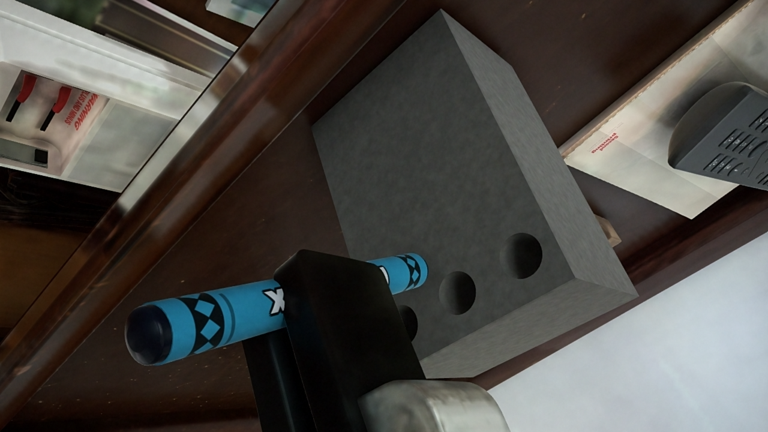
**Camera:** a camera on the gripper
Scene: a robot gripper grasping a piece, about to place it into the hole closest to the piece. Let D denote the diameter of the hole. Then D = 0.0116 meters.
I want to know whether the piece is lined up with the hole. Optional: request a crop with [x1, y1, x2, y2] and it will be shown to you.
[350, 180, 510, 340]
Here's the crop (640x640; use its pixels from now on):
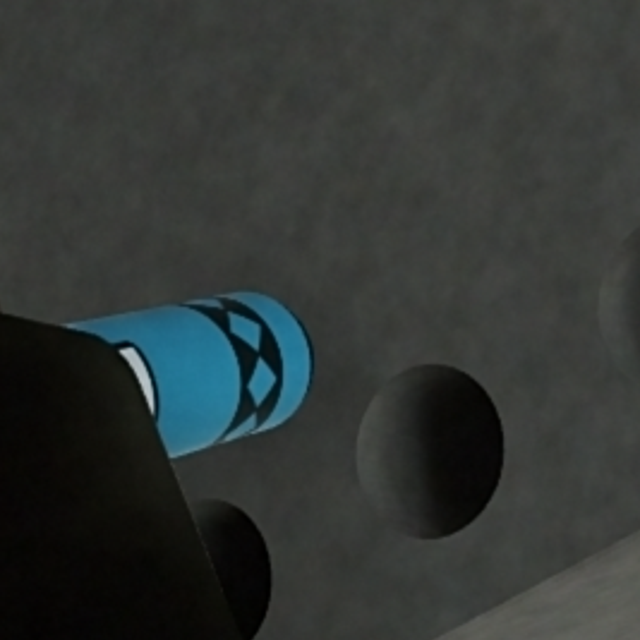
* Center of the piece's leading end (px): (272, 355)
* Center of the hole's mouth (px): (428, 451)
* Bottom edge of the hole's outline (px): (413, 538)
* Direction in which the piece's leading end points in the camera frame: [0.52, -0.04, 0.86]
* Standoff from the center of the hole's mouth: 17.8 mm
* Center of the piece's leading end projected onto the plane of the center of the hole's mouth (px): (431, 389)

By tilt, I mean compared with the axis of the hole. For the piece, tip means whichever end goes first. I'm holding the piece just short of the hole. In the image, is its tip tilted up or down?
Up

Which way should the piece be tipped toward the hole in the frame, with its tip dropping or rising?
dropping

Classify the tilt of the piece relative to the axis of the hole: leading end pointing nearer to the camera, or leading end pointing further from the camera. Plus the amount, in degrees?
Further, 11°

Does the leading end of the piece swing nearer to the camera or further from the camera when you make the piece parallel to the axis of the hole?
Nearer

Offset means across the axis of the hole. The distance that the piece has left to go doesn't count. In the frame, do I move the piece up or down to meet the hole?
down

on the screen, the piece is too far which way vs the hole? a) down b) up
b
